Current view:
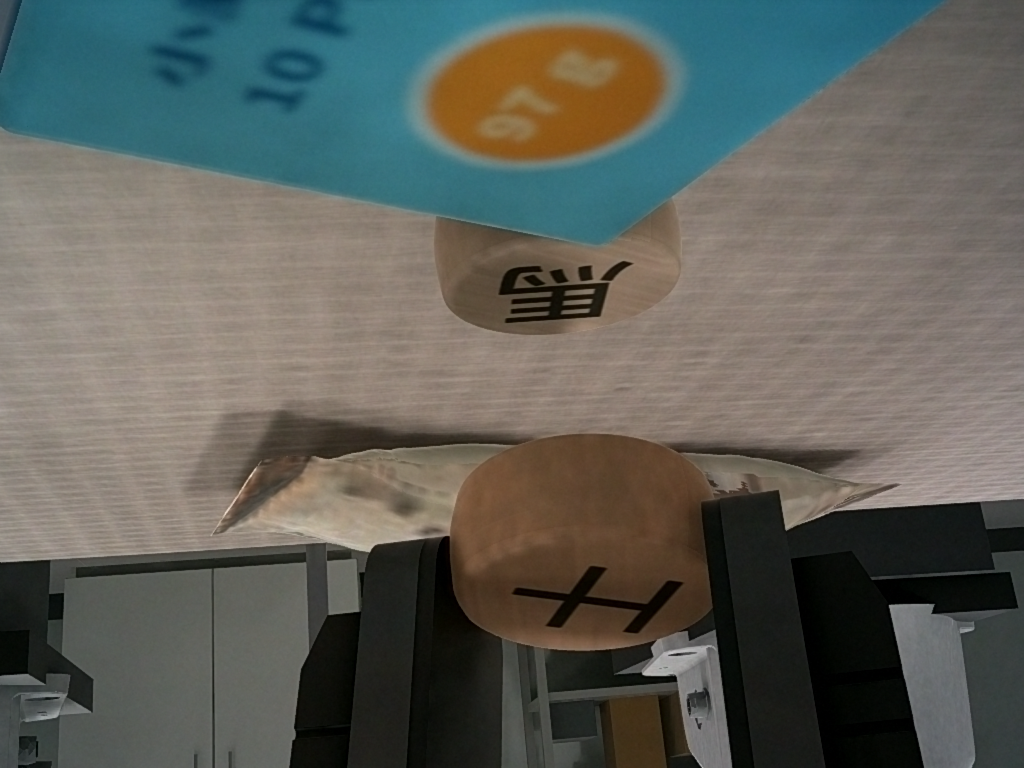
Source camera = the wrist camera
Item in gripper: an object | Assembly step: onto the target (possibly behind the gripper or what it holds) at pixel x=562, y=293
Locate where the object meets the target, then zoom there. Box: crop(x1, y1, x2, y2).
crop(390, 60, 960, 630)
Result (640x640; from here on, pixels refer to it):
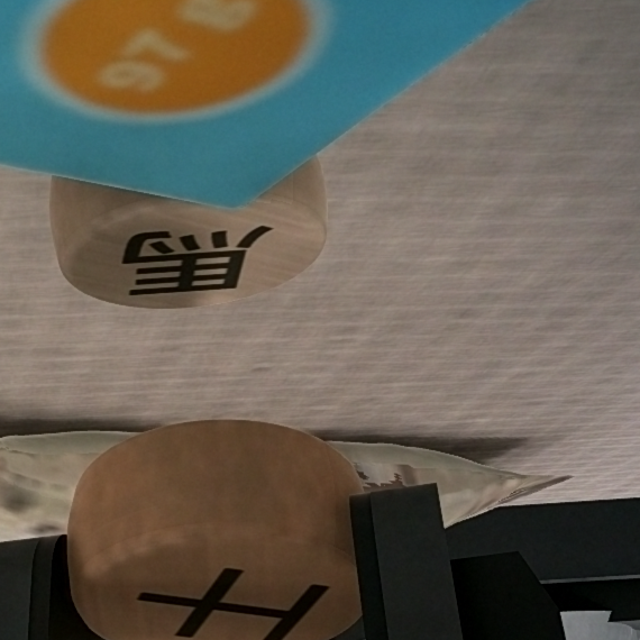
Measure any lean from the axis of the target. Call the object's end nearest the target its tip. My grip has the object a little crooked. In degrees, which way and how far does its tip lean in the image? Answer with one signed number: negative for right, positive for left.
-3°
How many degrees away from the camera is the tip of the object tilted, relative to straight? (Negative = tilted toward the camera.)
17°
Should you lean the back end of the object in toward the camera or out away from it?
away
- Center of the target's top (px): (193, 261)
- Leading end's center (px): (217, 493)
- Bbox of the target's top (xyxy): [58, 200, 327, 311]
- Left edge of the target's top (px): (58, 277)
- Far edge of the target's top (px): (198, 310)
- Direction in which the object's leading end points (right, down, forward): [0.00, -0.81, 0.59]
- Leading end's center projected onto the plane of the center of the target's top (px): (191, 261)
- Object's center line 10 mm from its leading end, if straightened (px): (230, 610)
